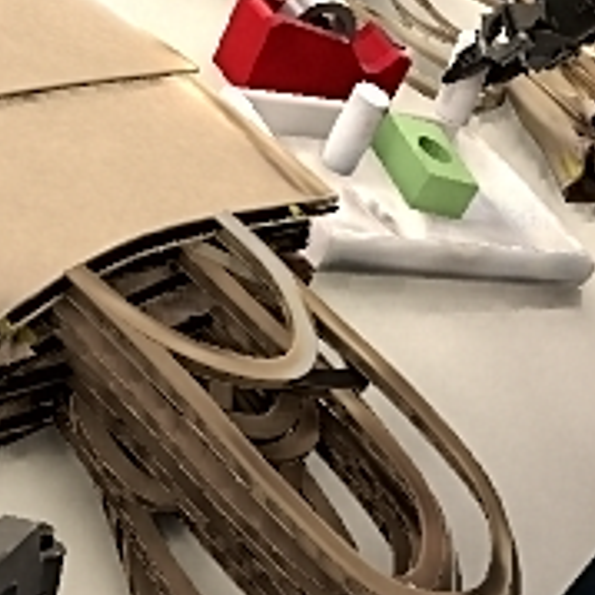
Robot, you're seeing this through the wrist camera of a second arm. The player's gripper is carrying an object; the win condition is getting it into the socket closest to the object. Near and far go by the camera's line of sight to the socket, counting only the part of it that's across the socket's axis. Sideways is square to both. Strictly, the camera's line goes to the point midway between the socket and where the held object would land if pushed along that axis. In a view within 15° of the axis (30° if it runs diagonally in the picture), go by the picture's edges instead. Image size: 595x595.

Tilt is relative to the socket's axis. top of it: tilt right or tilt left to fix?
right
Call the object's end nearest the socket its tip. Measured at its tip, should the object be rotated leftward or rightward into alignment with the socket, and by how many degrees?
Leftward, 8°
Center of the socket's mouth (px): [434, 150]
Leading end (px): [450, 117]
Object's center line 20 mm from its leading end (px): [457, 97]
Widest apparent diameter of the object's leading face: 37 px
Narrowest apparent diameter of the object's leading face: 10 px
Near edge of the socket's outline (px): [430, 156]
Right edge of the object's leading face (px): [466, 126]
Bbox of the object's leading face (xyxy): [433, 108, 466, 127]
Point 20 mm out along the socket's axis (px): [444, 132]
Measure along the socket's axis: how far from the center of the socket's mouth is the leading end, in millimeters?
Can't tell exactly at this size: roughly 0 to 56 mm. A closer look would settle it.
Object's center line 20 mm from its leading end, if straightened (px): [459, 99]
